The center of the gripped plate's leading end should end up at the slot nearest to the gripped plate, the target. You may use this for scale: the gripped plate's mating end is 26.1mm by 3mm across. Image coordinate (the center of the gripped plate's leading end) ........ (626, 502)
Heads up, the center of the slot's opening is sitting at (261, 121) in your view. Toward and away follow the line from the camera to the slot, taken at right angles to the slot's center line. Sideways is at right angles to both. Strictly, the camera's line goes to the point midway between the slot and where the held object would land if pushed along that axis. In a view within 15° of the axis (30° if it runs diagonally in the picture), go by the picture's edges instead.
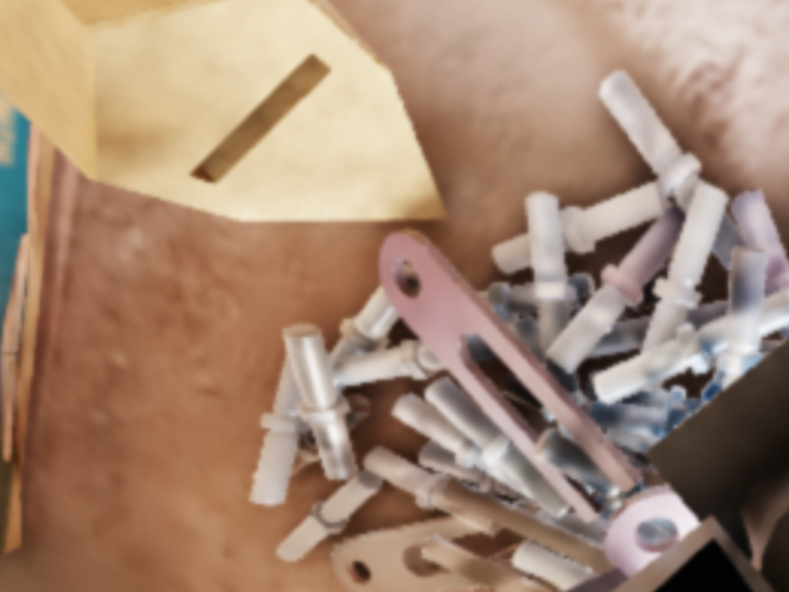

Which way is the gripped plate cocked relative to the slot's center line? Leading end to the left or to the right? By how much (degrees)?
left, 3°
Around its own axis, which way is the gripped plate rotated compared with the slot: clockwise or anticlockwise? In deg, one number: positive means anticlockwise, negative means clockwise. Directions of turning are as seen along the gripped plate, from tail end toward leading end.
+9
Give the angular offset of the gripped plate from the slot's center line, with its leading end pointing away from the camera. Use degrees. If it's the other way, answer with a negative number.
-14
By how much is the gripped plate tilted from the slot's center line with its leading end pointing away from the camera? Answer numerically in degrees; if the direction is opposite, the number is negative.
-14
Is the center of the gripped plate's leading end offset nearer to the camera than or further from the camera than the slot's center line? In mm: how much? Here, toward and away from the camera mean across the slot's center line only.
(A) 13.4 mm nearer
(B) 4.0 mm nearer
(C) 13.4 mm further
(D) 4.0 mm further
C
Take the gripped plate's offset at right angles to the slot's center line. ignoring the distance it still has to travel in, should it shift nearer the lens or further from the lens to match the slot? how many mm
nearer the lens, 13.4 mm
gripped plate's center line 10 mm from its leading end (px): (657, 531)
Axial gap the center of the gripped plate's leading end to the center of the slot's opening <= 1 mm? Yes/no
no
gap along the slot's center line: 88.4 mm
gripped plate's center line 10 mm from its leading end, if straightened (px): (657, 536)
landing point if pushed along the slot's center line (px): (311, 163)
